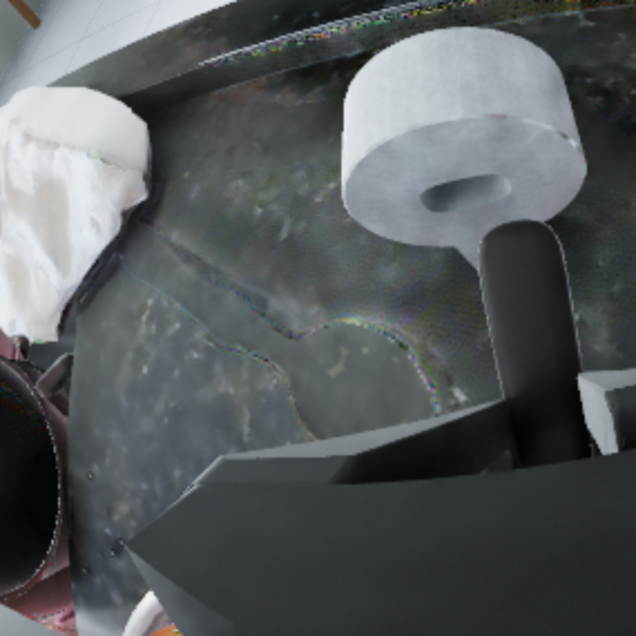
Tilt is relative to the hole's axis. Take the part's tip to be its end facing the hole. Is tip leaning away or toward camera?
toward
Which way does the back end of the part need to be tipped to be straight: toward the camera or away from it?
The back end needs to be tipped toward the camera.
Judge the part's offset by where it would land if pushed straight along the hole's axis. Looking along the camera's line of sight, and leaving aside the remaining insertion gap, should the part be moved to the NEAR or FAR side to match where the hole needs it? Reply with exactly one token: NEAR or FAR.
FAR
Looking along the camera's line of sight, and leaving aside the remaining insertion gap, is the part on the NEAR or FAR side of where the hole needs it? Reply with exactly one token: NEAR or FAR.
NEAR
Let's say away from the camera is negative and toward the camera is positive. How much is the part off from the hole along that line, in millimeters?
+2.8 mm
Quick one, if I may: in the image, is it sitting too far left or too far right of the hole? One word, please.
right
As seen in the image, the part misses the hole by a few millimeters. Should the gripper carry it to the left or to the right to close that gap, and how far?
To the left, 10.0 mm
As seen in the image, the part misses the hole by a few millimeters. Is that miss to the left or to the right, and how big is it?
To the right, 10.0 mm
